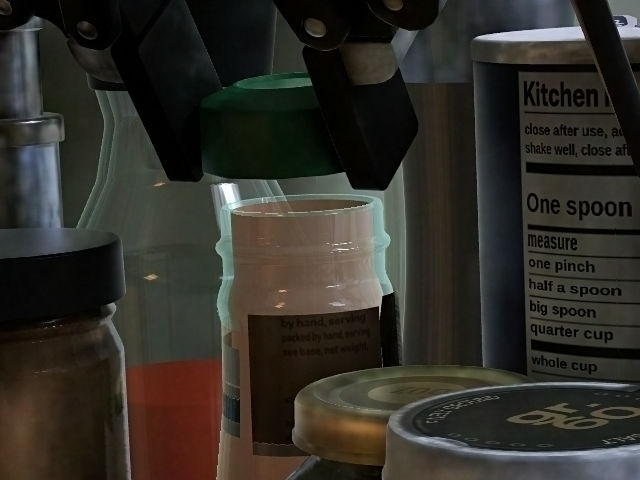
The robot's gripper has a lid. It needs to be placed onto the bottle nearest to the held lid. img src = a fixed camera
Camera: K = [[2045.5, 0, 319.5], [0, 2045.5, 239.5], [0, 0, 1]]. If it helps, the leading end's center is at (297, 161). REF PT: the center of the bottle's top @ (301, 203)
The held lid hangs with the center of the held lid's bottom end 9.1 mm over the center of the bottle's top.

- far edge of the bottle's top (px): (300, 193)
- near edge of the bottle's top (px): (301, 213)
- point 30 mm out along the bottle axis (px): (295, 62)
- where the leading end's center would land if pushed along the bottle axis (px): (298, 204)
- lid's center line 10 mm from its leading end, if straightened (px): (295, 114)

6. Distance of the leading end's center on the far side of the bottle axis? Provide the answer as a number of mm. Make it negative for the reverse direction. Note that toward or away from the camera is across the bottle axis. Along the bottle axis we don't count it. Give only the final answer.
-1.9

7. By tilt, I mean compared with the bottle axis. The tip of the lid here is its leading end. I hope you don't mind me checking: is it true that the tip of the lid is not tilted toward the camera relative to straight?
Yes
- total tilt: 4.6°
